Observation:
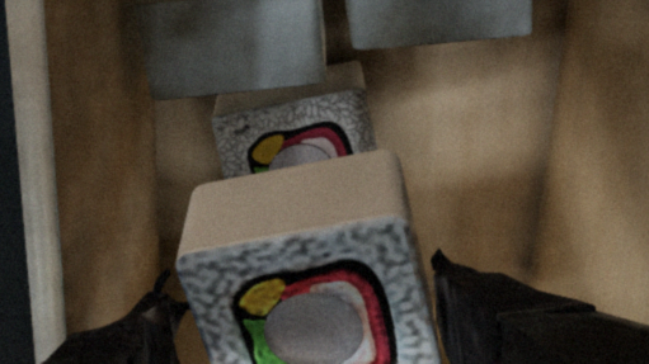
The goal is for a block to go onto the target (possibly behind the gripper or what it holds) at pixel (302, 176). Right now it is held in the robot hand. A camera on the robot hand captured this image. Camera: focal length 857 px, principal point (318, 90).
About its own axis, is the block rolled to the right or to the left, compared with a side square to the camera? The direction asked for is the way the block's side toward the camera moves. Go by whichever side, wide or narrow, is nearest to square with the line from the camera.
Left
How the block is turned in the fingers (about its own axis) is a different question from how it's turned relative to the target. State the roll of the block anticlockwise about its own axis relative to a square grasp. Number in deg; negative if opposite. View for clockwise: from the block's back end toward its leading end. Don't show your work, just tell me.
+10
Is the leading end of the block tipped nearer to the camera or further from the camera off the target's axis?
Nearer
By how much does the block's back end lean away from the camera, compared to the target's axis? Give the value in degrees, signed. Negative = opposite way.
+8
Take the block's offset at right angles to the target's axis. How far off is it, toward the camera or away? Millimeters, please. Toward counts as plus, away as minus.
+6.5 mm
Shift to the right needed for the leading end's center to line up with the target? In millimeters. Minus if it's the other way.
-2.6
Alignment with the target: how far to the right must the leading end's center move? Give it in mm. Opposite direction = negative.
-2.6
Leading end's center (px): (315, 246)
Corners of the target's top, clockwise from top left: (206, 121), (364, 88), (393, 228), (244, 258)
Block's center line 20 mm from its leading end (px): (315, 322)
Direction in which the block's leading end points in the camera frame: [0.00, -0.47, 0.88]
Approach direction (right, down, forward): [-0.01, -0.34, 0.94]
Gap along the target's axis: 43.1 mm
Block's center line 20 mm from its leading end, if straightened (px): (316, 309)
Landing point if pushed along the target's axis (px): (313, 151)
